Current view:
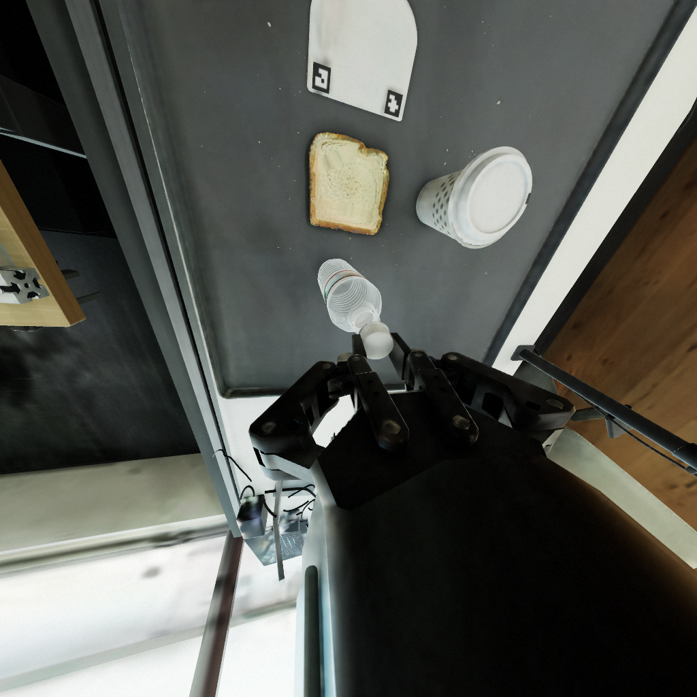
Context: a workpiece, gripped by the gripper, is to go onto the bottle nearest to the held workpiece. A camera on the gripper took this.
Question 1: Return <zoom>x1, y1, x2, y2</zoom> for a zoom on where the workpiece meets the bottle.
<zoom>310, 290, 410, 390</zoom>
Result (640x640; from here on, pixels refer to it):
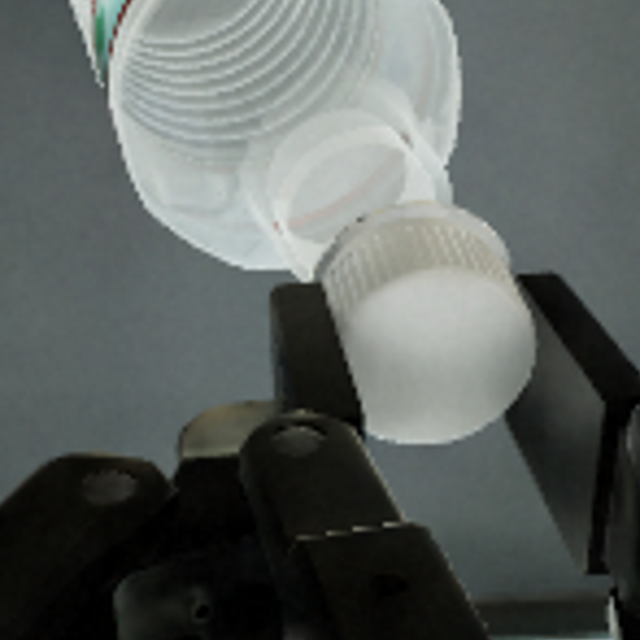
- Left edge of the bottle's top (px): [285, 223]
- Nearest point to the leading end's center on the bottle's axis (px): [406, 286]
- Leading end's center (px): [408, 294]
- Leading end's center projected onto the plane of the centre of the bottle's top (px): [363, 224]
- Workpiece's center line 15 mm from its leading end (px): [432, 358]
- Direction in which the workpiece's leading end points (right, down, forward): [-0.09, -0.56, 0.83]
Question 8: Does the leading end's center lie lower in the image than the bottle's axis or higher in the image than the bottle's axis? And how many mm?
Lower, 1.2 mm
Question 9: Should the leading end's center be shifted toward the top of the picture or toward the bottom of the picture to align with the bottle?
Up
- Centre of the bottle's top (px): [362, 216]
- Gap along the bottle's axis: 21.5 mm
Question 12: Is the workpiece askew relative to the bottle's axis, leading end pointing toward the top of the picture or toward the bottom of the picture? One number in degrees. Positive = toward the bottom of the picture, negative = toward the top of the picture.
-2
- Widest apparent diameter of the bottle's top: 156 px
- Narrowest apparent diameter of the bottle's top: 133 px
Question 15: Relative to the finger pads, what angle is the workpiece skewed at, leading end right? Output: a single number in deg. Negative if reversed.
-1
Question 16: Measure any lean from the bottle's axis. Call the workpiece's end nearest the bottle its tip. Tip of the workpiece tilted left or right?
Right
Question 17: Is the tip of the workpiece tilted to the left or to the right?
The tip is tilted to the right.
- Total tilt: 6°
